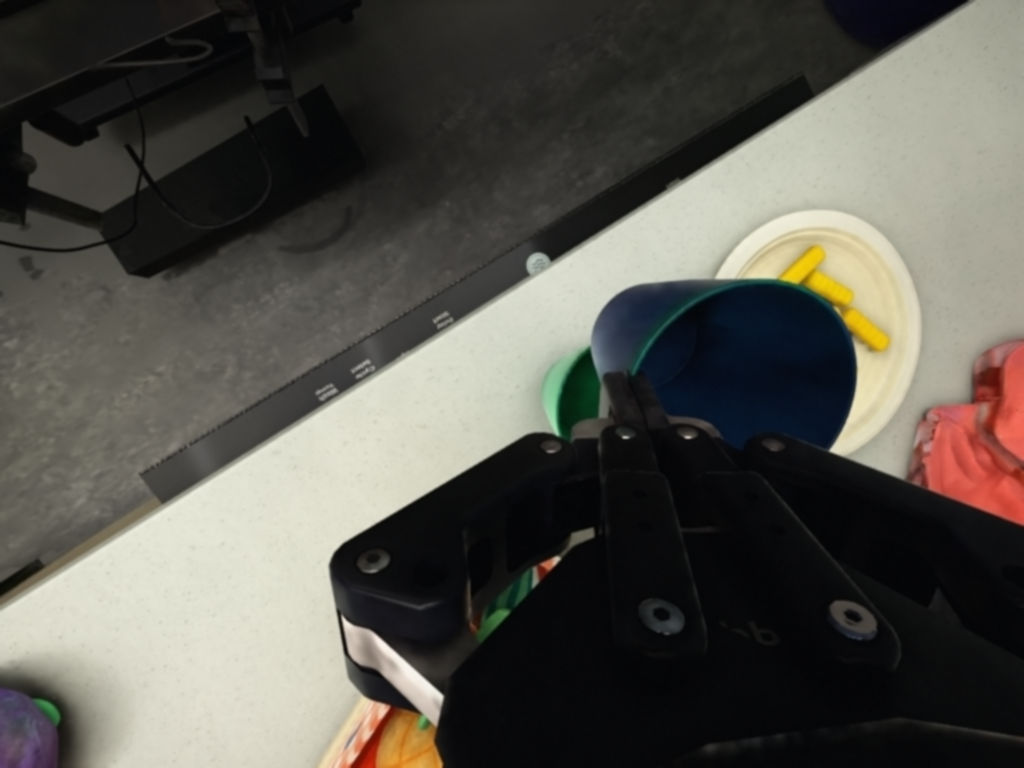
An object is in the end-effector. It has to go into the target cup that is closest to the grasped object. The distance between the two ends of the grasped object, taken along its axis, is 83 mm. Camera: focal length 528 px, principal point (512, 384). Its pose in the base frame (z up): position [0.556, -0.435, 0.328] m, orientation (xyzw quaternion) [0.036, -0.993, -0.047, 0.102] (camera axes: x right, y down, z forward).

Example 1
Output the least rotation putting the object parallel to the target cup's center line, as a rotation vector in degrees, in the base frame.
[14, -2, 0]

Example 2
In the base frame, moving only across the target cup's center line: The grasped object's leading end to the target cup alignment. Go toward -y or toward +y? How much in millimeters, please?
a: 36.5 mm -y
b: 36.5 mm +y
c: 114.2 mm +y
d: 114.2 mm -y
b

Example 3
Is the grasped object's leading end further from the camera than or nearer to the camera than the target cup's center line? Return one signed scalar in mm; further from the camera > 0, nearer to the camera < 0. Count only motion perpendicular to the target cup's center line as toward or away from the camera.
-11.4

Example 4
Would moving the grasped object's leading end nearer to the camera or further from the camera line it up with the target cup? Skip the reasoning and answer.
further

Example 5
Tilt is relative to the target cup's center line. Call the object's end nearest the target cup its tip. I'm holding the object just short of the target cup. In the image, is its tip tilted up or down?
Up

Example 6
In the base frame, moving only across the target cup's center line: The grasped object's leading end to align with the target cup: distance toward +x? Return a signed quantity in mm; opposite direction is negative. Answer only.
-7.1

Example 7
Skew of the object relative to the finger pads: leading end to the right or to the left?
left

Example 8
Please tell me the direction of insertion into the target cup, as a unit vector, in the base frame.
[0.00, 0.00, -1.00]

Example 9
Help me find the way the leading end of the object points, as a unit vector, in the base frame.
[-0.03, -0.24, -0.97]

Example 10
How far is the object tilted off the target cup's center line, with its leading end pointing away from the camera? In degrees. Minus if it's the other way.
0.3

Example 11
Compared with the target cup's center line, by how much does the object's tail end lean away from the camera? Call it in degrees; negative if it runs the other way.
-0.3

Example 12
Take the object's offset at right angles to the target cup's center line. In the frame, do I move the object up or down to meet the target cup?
down

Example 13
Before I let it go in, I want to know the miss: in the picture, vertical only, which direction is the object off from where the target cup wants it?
Up

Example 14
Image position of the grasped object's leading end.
(644, 338)

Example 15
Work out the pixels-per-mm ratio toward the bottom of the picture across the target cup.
1.9

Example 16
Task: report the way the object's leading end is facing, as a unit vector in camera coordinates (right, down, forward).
[-0.14, -0.33, 0.93]

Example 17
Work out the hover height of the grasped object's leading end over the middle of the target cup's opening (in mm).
22.9 mm

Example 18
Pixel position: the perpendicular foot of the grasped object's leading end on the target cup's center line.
(650, 417)

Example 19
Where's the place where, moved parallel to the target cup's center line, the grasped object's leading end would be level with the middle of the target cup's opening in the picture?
(624, 337)
